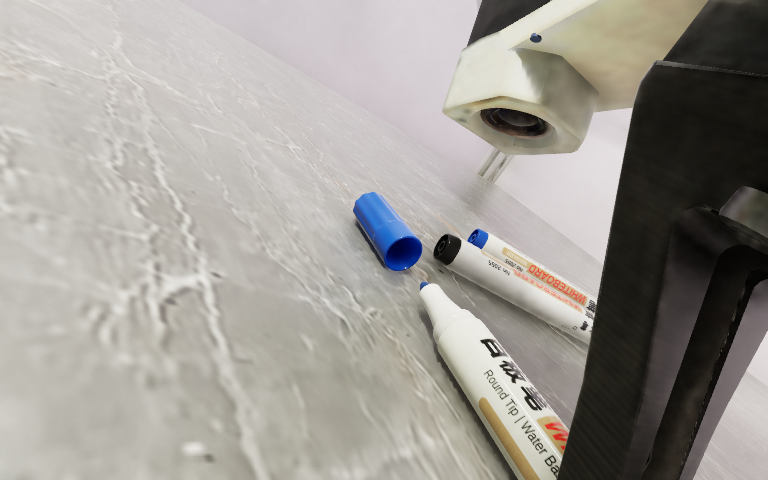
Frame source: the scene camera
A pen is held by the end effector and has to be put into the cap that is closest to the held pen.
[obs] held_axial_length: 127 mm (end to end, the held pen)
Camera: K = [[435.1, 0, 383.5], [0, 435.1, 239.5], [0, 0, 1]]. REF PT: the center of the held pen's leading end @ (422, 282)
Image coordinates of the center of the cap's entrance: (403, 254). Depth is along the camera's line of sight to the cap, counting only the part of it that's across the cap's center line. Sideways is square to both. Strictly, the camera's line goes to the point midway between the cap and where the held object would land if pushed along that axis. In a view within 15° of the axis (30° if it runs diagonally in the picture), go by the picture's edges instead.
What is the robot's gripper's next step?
It's lined up and straight, so push it straight in.
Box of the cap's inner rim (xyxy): [386, 238, 420, 269]
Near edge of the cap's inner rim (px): (395, 242)
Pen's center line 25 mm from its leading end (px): (463, 340)
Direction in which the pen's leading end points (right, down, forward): [-0.35, -0.52, 0.78]
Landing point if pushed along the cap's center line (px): (399, 252)
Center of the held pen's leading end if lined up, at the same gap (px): (426, 284)
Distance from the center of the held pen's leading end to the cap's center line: 1.8 mm
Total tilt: 0.9 degrees
